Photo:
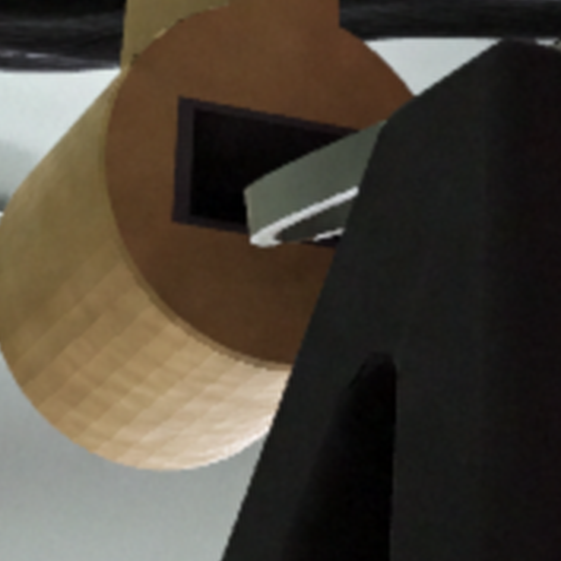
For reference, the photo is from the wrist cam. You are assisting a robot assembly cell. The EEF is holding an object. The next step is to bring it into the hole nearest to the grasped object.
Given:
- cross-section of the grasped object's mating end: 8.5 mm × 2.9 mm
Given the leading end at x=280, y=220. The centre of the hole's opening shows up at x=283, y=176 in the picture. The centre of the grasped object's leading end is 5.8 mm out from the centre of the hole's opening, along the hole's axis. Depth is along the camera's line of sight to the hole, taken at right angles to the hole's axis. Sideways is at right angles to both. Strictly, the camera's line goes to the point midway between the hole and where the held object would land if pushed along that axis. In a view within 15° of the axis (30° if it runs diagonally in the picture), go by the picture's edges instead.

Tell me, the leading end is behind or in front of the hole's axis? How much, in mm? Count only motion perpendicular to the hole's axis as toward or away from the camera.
5.9 mm in front

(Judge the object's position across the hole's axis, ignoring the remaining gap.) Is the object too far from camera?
No

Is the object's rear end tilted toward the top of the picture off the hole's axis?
no

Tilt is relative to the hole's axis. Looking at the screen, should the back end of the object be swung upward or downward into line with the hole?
upward

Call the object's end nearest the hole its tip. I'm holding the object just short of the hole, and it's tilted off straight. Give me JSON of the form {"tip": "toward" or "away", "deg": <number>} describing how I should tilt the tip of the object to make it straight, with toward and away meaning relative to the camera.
{"tip": "toward", "deg": 8.1}

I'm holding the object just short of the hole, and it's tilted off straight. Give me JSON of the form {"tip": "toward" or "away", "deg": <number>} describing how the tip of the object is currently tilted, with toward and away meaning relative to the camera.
{"tip": "away", "deg": 8.1}

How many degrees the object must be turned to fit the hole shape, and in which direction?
13.2° clockwise

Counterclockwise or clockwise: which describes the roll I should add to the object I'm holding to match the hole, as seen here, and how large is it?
Clockwise, 13.2°.
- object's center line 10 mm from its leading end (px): x=343, y=189
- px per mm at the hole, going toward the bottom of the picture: 15.1
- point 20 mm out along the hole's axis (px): x=416, y=55
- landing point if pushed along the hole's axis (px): x=244, y=252
